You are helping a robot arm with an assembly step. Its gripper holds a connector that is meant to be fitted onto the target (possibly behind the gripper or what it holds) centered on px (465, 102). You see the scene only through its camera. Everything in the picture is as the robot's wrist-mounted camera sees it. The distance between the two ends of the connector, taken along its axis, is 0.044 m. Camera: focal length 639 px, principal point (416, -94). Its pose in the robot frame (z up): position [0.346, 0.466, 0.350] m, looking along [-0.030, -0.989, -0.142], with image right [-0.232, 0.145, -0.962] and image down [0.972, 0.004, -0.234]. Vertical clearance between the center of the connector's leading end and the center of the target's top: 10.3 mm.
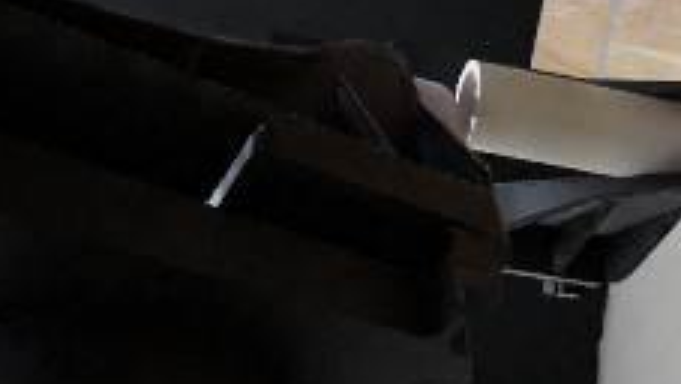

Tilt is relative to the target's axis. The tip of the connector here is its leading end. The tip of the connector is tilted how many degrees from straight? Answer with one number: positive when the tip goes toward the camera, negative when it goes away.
-25°
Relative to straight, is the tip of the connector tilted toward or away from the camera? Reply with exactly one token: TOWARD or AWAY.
AWAY
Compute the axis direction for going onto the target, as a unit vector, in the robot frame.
[0.00, 0.00, -1.00]
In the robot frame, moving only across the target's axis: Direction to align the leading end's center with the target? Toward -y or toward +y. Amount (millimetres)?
Hard to tell from this view: somewhere between 14 mm -y and 3 mm -y. I'd look again from closer, or from another side.
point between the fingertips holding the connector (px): (350, 94)
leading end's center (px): (427, 139)
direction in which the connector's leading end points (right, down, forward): [0.78, 0.34, 0.52]
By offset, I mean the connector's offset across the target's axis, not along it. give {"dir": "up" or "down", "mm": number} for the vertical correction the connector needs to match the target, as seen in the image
{"dir": "up", "mm": 13}
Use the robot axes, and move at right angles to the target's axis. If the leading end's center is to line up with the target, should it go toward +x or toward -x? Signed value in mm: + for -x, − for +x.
12
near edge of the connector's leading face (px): (462, 148)
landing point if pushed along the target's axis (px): (459, 145)
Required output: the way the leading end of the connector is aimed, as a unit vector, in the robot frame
[0.13, -0.40, -0.91]
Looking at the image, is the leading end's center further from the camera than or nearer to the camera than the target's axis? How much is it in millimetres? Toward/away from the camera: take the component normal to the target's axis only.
Can't tell exactly from this view: probably between 13 mm nearer and 2 mm further. I'd look again from closer, or from another side.
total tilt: 25 degrees
